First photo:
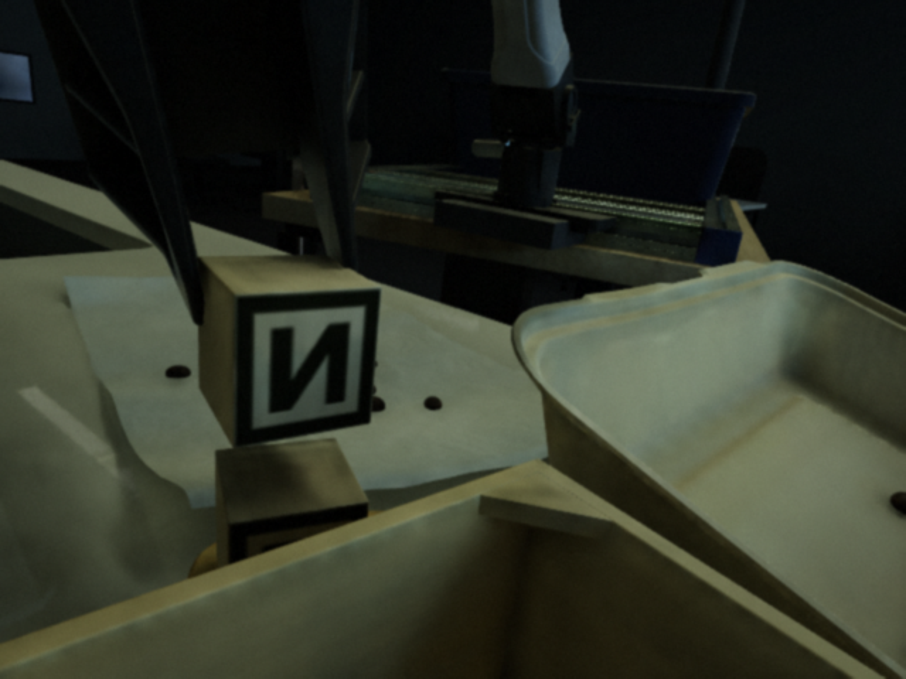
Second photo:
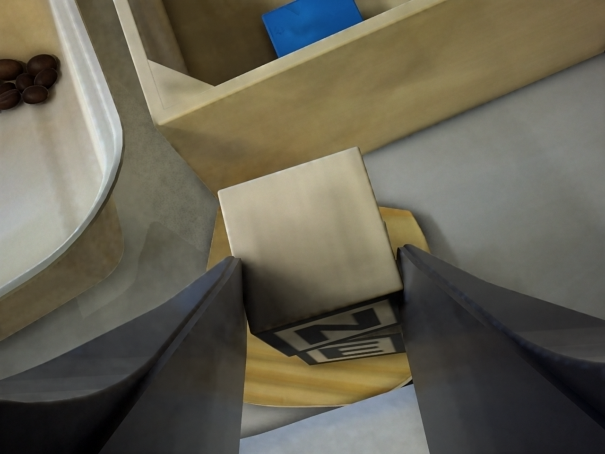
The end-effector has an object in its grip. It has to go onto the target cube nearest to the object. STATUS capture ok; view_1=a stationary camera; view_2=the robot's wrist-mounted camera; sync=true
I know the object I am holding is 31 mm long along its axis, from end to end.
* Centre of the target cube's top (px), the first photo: (289, 473)
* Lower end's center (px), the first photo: (282, 406)
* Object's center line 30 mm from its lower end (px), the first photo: (285, 274)
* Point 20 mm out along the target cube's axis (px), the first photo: (291, 392)
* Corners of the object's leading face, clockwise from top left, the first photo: (198, 389), (320, 373), (371, 424), (232, 450)
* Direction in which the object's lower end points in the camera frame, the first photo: [-0.11, 0.94, 0.33]
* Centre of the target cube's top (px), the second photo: (335, 283)
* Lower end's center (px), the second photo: (332, 277)
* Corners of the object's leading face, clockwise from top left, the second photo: (257, 237), (375, 200), (414, 321), (287, 358)
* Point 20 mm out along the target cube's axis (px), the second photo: (322, 261)
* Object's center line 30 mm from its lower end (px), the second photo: (308, 237)
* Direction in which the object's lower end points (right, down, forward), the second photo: [0.19, 0.32, 0.93]
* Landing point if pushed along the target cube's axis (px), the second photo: (342, 292)
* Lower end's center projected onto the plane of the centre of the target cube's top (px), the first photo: (281, 468)
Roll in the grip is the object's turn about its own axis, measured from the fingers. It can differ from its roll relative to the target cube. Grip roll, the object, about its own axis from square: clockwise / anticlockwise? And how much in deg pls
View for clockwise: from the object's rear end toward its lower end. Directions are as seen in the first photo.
Anticlockwise, 11°
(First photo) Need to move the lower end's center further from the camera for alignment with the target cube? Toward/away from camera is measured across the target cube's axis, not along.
No
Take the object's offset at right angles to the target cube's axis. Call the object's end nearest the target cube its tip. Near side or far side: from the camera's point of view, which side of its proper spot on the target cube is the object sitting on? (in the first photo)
Far side
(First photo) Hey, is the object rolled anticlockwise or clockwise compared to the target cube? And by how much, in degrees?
Anticlockwise, 8°
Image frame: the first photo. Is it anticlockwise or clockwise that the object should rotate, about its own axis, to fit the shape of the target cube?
Clockwise
